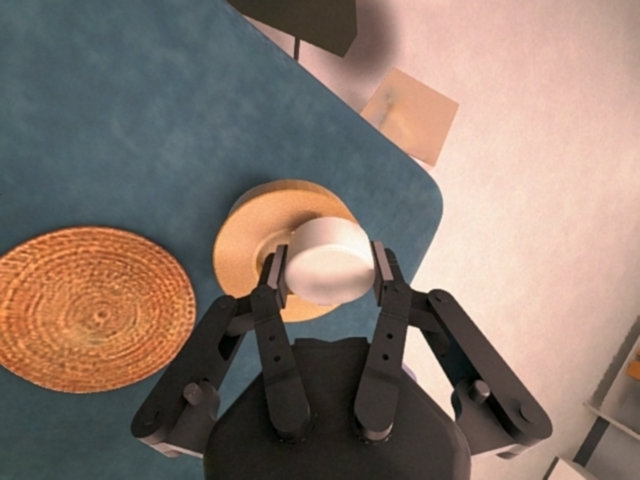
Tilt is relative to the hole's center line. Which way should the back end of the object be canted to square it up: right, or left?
It should be canted right.
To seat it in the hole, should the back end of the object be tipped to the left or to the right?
right
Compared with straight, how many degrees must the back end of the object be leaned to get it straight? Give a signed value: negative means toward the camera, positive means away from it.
-14.6°
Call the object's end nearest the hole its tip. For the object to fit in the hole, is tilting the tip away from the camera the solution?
Yes
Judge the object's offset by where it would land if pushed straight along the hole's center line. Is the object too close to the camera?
Yes.
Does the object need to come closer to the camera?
No.
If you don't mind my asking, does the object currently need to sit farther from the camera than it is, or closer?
farther
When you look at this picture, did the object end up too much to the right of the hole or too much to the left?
right
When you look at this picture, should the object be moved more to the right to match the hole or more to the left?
left
